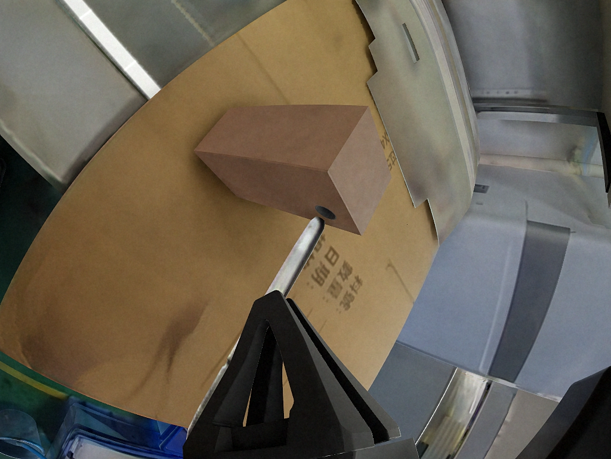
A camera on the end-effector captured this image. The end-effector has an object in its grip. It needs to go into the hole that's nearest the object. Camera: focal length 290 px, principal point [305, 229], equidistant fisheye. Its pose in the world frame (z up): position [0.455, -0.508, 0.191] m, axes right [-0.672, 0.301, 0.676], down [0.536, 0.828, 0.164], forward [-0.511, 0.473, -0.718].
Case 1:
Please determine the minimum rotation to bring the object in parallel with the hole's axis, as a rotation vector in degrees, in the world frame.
[-1, 1, 1]
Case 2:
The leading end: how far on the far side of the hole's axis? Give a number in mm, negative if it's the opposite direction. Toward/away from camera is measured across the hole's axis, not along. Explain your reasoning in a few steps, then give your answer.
Leading end at [320, 219], hole at [325, 212]
Gap along the axis ≈ 1.5 mm
Pushed straight in, it lands at [321, 216]
Its miss has a component of 5.2 px away from the camera
Scale that way ≈ 0.7 px/mm
Offset = 5.2 / 0.7 = 7.4 mm
So: 7.4
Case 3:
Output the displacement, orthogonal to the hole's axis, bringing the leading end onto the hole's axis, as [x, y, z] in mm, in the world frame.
[1.9, -4.3, 5.8]
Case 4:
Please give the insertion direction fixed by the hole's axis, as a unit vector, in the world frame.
[-0.92, -0.40, 0.00]
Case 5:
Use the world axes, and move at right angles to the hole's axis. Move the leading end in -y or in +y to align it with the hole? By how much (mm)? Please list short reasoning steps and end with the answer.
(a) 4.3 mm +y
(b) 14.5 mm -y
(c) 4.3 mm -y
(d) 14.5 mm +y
Move right ≈ 0.6 mm, along [-0.29, 0.67, 0.69]
Move away from the camera ≈ -7.4 mm, along [-0.28, 0.63, -0.73]
y: 0.6 × 0.67 + -7.4 × 0.63 = -4.3 mm
So: c
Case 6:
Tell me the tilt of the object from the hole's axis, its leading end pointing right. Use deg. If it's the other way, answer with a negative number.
0
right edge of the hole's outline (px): [335, 218]
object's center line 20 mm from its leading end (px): [301, 251]
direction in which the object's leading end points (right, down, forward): [0.49, -0.82, 0.30]
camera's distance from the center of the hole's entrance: 14.2 cm
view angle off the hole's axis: 69 degrees
